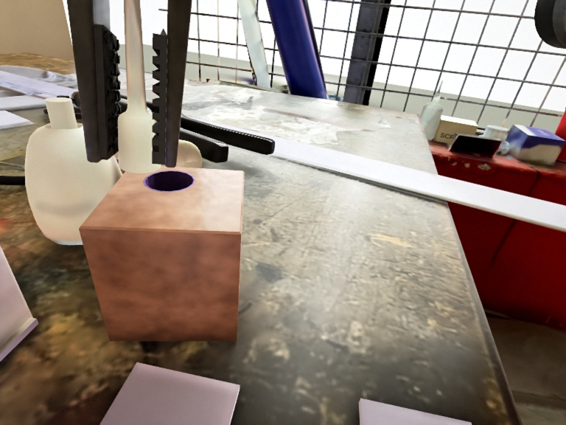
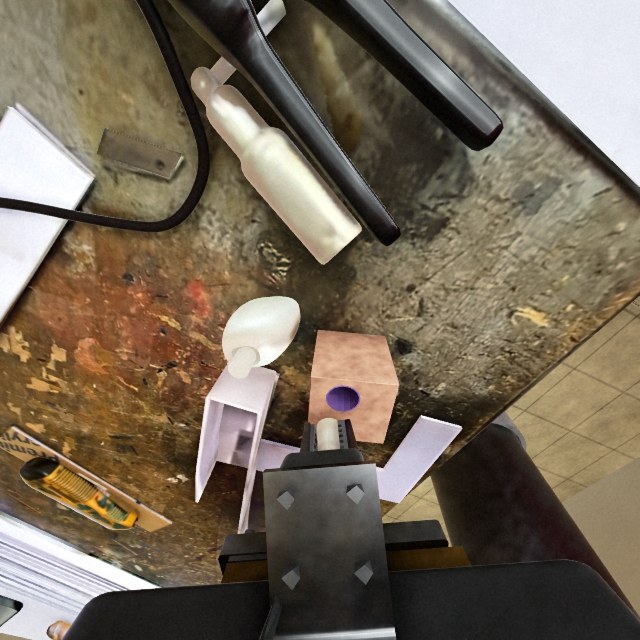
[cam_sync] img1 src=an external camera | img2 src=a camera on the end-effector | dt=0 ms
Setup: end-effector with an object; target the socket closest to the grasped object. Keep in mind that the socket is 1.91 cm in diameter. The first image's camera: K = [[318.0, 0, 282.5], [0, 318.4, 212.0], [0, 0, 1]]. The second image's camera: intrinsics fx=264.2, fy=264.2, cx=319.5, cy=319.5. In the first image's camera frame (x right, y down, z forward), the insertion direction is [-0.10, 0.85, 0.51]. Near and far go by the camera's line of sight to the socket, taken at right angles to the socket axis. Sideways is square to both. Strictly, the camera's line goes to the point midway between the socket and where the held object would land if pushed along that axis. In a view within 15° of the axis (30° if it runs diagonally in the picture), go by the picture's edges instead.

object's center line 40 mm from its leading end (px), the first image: (134, 45)
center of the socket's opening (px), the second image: (342, 398)
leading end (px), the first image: (140, 165)
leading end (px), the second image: (328, 426)
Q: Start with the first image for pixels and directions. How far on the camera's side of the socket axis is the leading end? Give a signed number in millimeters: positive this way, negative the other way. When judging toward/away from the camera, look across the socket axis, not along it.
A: 9.5
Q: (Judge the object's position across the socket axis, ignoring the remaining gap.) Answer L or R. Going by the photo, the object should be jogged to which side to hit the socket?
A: R
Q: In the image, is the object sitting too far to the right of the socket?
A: No
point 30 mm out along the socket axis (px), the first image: (163, 108)
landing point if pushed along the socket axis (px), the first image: (143, 192)
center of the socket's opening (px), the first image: (169, 180)
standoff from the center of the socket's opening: 11.4 mm
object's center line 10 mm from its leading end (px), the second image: (329, 441)
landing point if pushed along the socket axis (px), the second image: (329, 412)
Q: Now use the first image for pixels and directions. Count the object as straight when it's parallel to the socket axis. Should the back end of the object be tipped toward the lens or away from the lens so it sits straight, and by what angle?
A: Toward the lens, 2°
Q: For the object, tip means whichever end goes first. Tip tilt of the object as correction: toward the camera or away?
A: As correction, the tip should be tilted 2° away from the camera.
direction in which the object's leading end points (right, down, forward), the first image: [-0.16, 0.87, 0.46]
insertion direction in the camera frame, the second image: [0.07, -0.46, 0.88]
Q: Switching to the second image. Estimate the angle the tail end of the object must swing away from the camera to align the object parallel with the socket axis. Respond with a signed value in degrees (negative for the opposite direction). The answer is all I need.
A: 3
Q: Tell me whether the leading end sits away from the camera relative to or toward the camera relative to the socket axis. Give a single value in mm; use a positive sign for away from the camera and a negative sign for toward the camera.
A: 11.4
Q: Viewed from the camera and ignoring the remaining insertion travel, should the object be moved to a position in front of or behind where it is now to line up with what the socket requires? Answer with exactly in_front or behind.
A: in_front
